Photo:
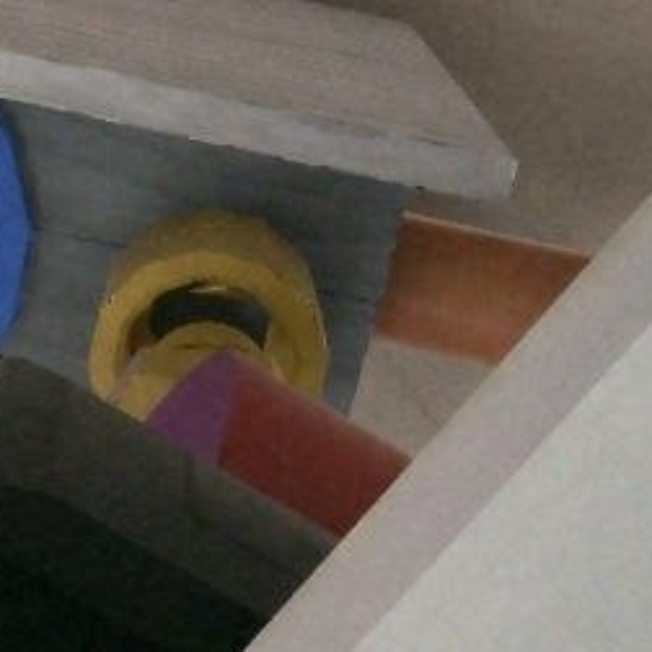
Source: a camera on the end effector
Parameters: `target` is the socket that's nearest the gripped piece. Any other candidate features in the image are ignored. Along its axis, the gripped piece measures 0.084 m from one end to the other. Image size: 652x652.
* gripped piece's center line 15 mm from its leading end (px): x=203, y=425
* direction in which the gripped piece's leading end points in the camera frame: [0.10, -0.36, 0.93]

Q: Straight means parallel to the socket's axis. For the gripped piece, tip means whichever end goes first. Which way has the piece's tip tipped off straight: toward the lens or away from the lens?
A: Toward the lens, by 4°.

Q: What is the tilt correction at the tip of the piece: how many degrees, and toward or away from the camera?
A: 4° away from the camera
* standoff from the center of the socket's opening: 4.7 mm
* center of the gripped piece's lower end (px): x=207, y=373
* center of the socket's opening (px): x=206, y=365
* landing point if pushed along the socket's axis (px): x=208, y=361
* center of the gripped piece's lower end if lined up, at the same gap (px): x=205, y=377
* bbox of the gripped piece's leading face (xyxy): [147, 317, 267, 428]
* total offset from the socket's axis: 0.5 mm
